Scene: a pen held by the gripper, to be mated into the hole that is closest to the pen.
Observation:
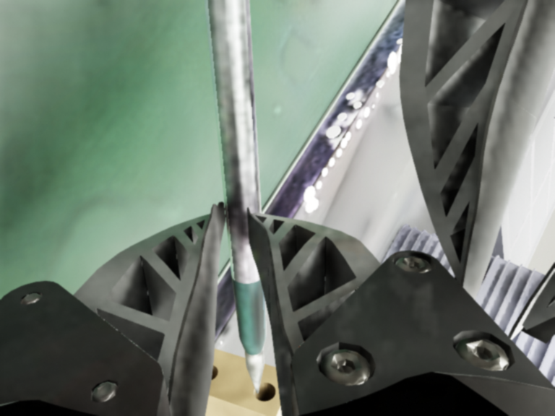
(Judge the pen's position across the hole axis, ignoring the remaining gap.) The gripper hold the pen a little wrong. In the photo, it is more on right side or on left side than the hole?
Left side

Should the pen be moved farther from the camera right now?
Yes

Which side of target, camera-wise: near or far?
Near.

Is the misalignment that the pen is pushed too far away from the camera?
No
